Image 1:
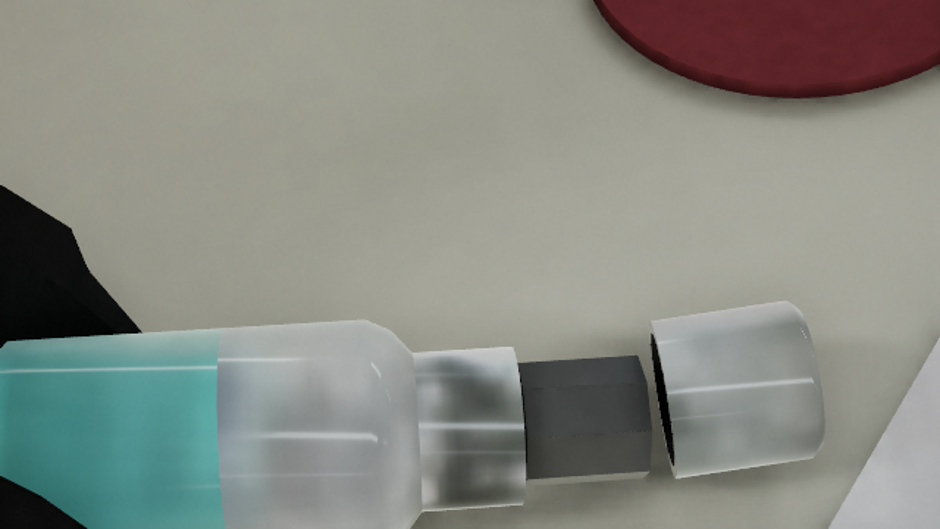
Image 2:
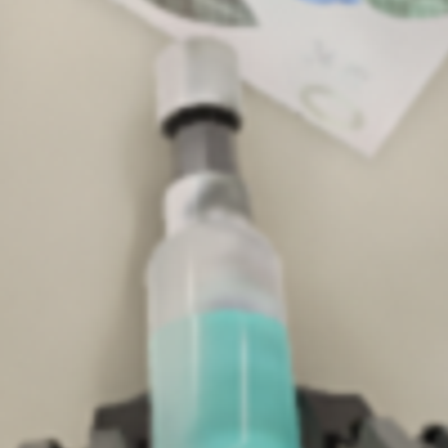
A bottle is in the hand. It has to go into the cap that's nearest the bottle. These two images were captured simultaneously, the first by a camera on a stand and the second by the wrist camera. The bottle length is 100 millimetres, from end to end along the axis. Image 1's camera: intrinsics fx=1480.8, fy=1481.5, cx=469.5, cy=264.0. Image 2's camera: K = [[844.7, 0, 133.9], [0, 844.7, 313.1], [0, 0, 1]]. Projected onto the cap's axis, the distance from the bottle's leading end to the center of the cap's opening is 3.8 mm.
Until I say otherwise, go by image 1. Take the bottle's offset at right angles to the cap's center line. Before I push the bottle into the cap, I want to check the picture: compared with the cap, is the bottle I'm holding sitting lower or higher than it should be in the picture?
lower

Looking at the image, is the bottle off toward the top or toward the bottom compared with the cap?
It's off toward the bottom of the image.

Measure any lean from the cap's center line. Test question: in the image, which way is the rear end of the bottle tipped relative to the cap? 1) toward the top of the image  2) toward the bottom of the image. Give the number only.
1

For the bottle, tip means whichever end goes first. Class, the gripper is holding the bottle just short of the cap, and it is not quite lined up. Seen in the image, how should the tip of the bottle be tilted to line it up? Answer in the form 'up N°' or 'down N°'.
up 5°

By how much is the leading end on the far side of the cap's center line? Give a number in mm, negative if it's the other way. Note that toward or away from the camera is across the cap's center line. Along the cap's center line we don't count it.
2.6

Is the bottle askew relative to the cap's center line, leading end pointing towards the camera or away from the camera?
Away

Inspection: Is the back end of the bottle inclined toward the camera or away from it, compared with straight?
The back end is inclined 7° toward the camera.
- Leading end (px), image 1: x=640, y=417
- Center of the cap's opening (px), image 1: x=662, y=399
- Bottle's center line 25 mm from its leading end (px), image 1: x=484, y=427
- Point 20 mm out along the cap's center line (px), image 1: x=537, y=418
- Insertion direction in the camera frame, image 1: [0.99, -0.15, -0.05]
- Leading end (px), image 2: x=203, y=142
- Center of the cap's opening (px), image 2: x=201, y=125
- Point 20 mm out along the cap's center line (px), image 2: x=205, y=187
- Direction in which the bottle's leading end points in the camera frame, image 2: [-0.02, -0.90, 0.44]
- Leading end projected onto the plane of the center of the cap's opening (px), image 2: x=202, y=131
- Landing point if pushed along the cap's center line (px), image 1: x=663, y=413
